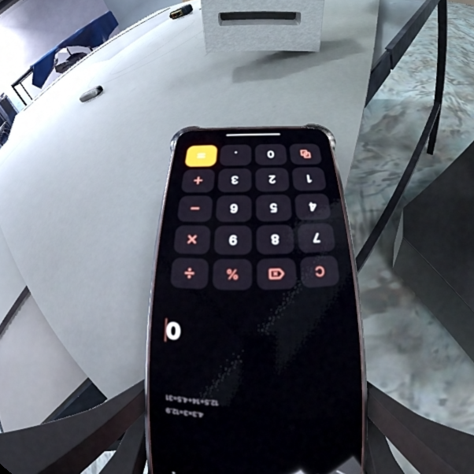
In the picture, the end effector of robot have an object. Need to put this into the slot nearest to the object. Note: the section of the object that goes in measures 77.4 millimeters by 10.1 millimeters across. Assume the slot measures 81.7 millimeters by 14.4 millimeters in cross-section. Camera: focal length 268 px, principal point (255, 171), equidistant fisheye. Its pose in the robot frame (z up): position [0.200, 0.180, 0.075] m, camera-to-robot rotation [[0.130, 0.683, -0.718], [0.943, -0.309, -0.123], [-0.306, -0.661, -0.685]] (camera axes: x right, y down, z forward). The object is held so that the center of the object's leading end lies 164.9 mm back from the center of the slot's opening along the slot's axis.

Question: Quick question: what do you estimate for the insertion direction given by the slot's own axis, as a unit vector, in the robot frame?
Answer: [-1.00, 0.09, 0.00]

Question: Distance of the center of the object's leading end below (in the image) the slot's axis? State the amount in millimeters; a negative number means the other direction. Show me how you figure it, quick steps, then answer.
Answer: Leading end at (252, 129), slot at (259, 18)
Gap along the axis ≈ 164.9 mm
Pushed straight in, it lands at (246, 35)
Its miss has a component of 16.8 px toward the bottom of the picture
Scale that way ≈ 0.93 px/mm
Offset = 16.8 / 0.93 = 18.1 mm
Answer: 18.1

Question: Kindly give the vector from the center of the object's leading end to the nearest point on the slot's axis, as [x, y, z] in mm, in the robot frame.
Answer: [1.6, 18.6, 13.0]

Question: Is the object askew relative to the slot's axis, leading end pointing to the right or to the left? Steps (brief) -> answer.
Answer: Leading end at (252, 129)
50 mm back along its center line: (253, 226)
If it were straight, that would be at (258, 213)
The difference has a component of 4.9 px to the left
At about 2.72 px/mm, that's 4.9 / 2.72 = 1.8 mm
Its back end leans asin(1.8 / 50) = 2° that way, so its leading end points to the right
Answer: Right

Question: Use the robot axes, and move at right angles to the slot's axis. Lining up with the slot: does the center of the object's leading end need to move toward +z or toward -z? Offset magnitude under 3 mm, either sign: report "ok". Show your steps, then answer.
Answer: Move to the right ≈ 13.7 mm, along [0.08, 0.95, -0.31]
Move toward the bottom of the picture ≈ -18.1 mm, along [-0.03, -0.31, -0.95]
z: 13.7 × -0.31 + -18.1 × -0.95 = 12.9 mm
Answer: +z

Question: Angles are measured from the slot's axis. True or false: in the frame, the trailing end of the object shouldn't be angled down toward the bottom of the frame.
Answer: True

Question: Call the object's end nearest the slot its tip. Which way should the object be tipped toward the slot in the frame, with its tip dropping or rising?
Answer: dropping

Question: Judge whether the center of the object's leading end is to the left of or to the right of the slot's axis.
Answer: Left

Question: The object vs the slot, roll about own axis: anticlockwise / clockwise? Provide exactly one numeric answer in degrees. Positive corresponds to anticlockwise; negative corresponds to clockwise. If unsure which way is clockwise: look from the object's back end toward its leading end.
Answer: 1

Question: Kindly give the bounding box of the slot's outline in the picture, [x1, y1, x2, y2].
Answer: [217, 12, 301, 26]

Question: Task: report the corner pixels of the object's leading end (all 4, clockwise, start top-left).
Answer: (183, 124), (322, 122), (318, 135), (187, 137)

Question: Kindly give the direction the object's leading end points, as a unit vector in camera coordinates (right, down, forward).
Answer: [-0.01, -0.83, 0.55]

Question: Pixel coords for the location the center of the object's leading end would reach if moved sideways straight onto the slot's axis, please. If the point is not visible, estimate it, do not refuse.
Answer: (282, 96)
